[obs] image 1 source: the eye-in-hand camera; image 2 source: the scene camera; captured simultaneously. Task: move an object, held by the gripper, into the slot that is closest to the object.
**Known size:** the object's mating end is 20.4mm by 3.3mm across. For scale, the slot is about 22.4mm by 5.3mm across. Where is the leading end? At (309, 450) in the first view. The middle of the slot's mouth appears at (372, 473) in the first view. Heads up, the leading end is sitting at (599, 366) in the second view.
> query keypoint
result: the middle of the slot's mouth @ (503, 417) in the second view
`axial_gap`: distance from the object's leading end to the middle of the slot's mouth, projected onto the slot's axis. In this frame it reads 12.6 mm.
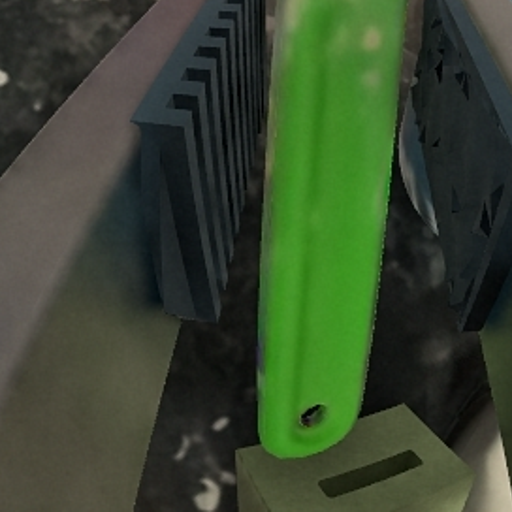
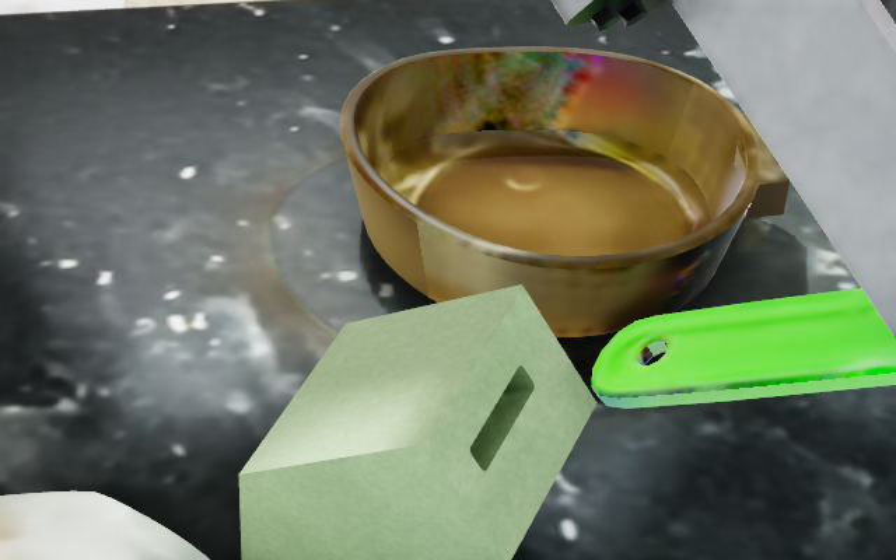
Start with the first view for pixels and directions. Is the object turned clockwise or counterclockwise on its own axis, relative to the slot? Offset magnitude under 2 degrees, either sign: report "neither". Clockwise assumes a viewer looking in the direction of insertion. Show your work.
Across its leading end, its midline runs from (280, 459) to (336, 440)
Matched to the slot, that would run from (279, 457) to (337, 442)
So it's rolled about 5° counterclockwise
Answer: counterclockwise
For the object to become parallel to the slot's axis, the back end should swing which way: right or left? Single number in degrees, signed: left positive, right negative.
0
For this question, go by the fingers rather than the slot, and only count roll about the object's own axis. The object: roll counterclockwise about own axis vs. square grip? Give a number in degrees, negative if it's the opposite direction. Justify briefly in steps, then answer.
Across its leading end, its midline runs from (280, 459) to (336, 440)
Square in the fingers, that would run from (276, 447) to (341, 451)
So it's rolled about 33° counterclockwise
Answer: 33
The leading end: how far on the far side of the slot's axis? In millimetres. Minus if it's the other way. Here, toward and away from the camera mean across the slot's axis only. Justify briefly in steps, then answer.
The first view: leading end at (309, 450), slot at (372, 473)
The second view: leading end at (599, 366), slot at (503, 417)
Let g be the gap along the axis, d the offset away from the first view's camera, and s the offset to the right in the first view
s ≈ -12.6 mm
In the first view it looks 2.7 mm out along the axis: 0.61 g + 0.79 d + 0.07 s = 2.7
In the second view it looks 17.5 mm out along the axis: 0.79 g + 0.02 d - 0.61 s = 17.5
Solving: g = 12.6 mm, d = -5.2 mm
Answer: -5.2
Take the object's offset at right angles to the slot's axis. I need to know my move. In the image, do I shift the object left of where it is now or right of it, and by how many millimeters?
Right of it, 12.6 mm
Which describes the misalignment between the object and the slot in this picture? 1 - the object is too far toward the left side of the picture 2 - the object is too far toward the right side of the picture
1
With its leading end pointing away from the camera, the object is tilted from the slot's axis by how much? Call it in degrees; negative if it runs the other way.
-3
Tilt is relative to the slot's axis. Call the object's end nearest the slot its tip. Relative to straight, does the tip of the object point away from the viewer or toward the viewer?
toward
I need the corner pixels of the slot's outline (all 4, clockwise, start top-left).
(315, 481), (411, 448), (425, 463), (328, 499)
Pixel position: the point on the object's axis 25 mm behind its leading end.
(317, 354)
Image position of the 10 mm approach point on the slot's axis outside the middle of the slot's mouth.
(377, 446)
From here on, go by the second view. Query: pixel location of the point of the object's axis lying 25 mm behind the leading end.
(726, 352)
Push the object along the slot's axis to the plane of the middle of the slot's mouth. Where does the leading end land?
(540, 377)
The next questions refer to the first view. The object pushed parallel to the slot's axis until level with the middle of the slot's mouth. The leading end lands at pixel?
(306, 484)
